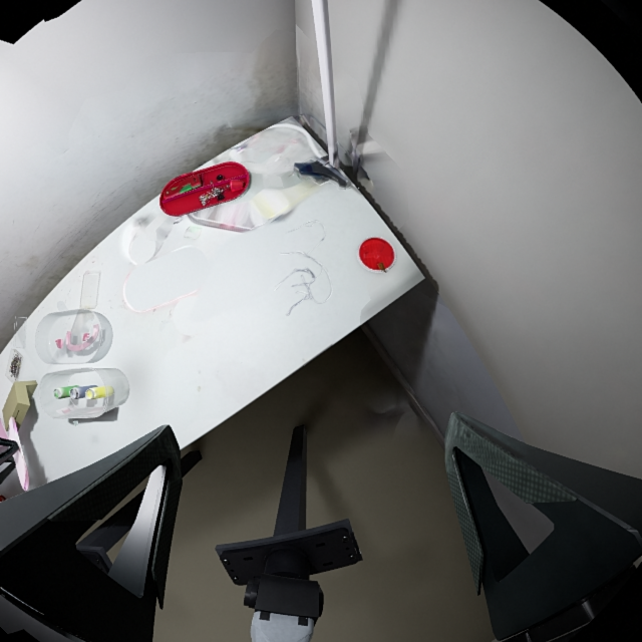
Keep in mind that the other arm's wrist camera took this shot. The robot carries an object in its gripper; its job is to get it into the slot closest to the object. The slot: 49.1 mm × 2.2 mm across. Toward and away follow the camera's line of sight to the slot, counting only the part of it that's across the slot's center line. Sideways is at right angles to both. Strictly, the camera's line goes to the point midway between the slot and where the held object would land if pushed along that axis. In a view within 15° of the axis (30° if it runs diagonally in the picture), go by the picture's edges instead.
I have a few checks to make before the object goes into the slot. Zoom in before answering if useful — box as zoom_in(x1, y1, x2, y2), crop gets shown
zoom_in(0, 400, 140, 540)
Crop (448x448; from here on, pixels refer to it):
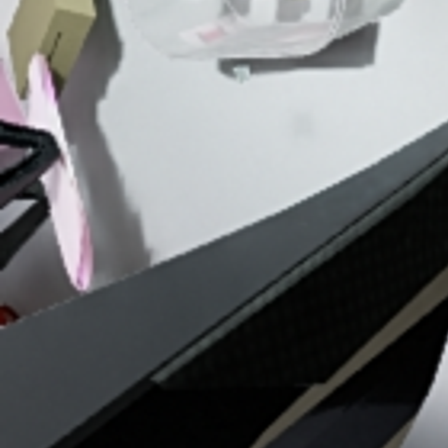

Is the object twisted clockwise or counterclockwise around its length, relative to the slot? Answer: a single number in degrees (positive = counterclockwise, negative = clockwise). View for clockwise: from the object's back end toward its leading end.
+5

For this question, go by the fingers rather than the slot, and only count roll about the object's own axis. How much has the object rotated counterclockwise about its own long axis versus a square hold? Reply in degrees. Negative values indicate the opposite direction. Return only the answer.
-9

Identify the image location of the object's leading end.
(31, 63)

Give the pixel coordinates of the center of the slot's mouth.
(48, 61)

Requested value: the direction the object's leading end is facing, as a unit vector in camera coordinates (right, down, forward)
[-0.71, -0.58, 0.40]

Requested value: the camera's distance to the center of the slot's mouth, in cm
61.4 cm

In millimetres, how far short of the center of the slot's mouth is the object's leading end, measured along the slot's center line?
2.8 mm

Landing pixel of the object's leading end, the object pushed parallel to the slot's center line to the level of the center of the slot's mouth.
(30, 59)
